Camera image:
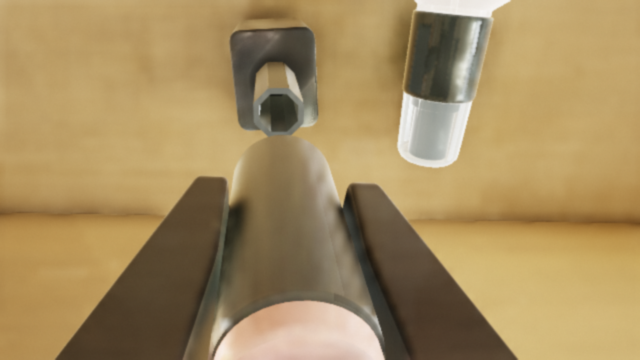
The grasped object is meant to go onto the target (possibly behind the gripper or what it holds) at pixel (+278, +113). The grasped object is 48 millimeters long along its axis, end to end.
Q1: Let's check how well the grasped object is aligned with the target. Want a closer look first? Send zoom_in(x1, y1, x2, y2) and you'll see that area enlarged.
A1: zoom_in(100, 10, 450, 360)
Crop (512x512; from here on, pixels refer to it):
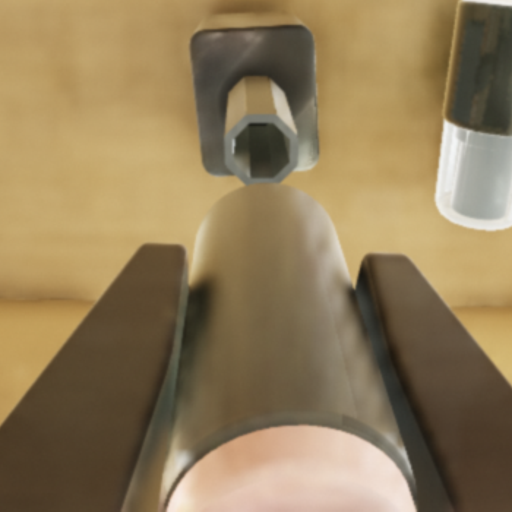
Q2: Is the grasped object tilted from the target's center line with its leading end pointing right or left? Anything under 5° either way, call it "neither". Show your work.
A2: Leading end at (267,250)
30 mm back along its center line: (280,399)
If it were straight, that would be at (280,398)
The difference has a component of 0.3 px left
At about 12.61 px/mm, that's 0.3 / 12.61 = 0.0 mm
Its back end leans asin(0.0 / 30) = 0° that way
Final answer: neither
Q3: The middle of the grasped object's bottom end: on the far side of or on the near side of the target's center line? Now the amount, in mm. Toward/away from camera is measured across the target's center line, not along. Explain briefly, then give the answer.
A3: Leading end at (267,250), target at (261,151)
Gap along the axis ≈ 34.2 mm
Pushed straight on, it lands at (260,169)
Its miss has a component of 18.6 px to the far side
Scale that way ≈ 5.87 px/mm
Offset = 18.6 / 5.87 = 3.2 mm
Final answer: Far side, 3.2 mm
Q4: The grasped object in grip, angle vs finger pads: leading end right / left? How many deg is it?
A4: 0°
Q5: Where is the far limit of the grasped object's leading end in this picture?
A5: (273,313)
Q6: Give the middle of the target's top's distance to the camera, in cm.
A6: 11.3 cm
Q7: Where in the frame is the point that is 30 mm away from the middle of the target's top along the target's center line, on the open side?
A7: (268,213)
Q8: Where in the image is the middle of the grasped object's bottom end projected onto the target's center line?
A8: (269,225)
